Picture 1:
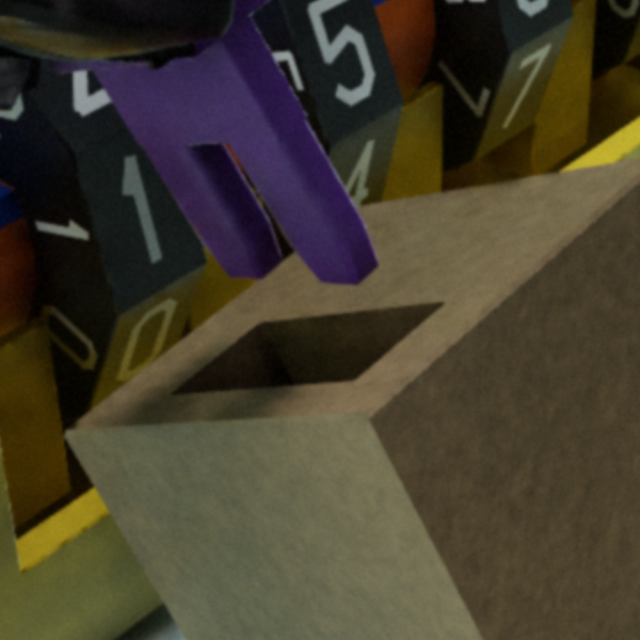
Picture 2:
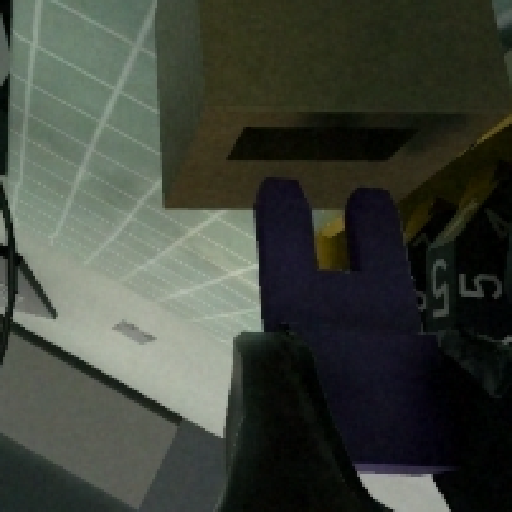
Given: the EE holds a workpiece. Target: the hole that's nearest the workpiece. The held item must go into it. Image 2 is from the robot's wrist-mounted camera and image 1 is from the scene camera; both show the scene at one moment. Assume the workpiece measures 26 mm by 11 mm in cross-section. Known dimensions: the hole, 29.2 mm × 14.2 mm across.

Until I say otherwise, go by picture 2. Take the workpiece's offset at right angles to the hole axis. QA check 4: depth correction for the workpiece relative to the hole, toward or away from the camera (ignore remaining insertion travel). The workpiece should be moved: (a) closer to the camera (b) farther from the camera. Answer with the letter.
a
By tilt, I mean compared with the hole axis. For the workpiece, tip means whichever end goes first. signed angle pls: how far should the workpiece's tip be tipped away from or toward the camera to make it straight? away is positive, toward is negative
-6.0°
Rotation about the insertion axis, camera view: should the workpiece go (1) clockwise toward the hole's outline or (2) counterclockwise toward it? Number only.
2
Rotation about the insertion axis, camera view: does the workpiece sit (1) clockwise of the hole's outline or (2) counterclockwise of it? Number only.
1
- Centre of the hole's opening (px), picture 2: (319, 144)
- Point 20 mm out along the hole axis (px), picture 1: (207, 167)
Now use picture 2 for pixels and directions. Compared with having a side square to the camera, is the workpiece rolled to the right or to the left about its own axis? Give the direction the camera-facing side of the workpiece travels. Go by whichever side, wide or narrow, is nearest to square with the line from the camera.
Right
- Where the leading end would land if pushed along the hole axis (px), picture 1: (327, 319)
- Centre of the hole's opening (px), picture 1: (303, 349)
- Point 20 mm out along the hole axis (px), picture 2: (333, 258)
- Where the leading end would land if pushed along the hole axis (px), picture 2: (320, 158)
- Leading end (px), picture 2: (324, 185)
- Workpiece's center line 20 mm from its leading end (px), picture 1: (201, 101)
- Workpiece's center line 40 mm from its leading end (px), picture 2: (354, 420)
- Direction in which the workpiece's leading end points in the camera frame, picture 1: [0.44, 0.74, 0.51]
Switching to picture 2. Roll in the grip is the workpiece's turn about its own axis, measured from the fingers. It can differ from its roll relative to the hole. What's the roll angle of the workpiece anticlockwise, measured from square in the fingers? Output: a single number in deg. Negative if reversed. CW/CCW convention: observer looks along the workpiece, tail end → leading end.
-8.5
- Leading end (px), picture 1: (304, 274)
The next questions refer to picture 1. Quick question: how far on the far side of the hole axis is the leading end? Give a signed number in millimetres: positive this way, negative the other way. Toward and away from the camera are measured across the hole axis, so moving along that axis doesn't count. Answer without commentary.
5.3
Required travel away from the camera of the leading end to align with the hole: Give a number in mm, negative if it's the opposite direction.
-5.3
